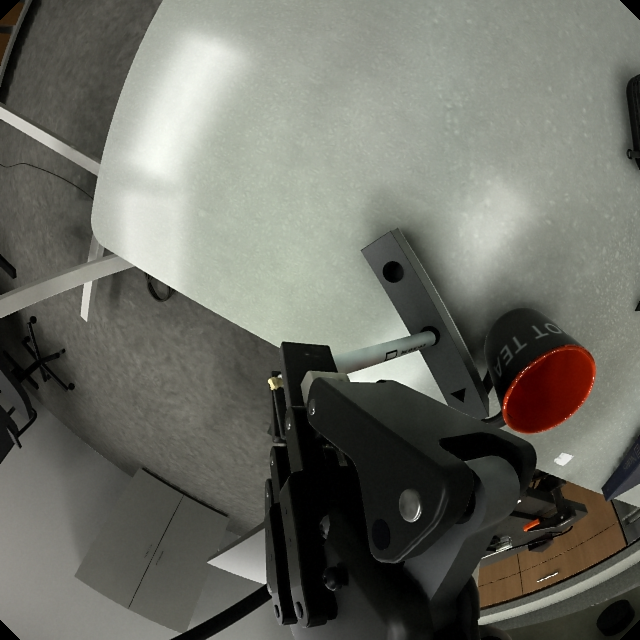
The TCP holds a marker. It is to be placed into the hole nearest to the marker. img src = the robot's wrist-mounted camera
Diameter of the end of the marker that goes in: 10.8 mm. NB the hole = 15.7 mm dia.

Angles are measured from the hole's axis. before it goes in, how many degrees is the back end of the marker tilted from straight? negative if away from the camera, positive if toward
+2.2°

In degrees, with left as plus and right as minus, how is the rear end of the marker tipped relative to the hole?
+23.3°

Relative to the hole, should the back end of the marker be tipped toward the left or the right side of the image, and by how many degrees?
Toward the right side, 23.3 degrees

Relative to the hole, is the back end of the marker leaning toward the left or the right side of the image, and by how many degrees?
Toward the left side, 23.3 degrees
